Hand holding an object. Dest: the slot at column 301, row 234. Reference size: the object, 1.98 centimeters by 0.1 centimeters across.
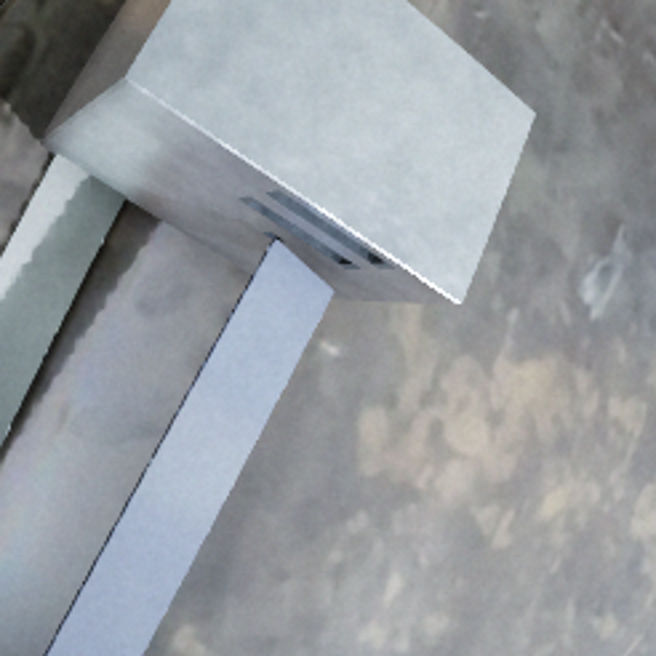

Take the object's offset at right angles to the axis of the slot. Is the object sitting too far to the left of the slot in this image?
No
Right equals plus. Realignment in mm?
-3.3 mm
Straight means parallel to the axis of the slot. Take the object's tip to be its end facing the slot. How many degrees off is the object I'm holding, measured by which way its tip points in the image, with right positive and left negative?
3°
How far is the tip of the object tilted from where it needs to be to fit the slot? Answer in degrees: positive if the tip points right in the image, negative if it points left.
+3°
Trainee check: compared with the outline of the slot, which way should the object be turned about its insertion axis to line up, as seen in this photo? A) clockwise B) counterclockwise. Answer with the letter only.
B
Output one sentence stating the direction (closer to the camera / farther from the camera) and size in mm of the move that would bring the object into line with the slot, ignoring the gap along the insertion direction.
Move it 10.1 mm closer to the camera.
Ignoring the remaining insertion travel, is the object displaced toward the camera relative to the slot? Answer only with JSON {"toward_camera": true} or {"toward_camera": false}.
{"toward_camera": false}
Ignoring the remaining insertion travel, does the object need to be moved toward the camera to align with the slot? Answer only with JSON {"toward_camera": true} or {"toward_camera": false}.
{"toward_camera": true}
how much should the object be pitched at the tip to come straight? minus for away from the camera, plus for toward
+5°
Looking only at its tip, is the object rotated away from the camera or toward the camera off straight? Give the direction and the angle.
Away from the camera, 5°
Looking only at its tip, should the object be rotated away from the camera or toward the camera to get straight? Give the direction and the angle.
Toward the camera, 5°
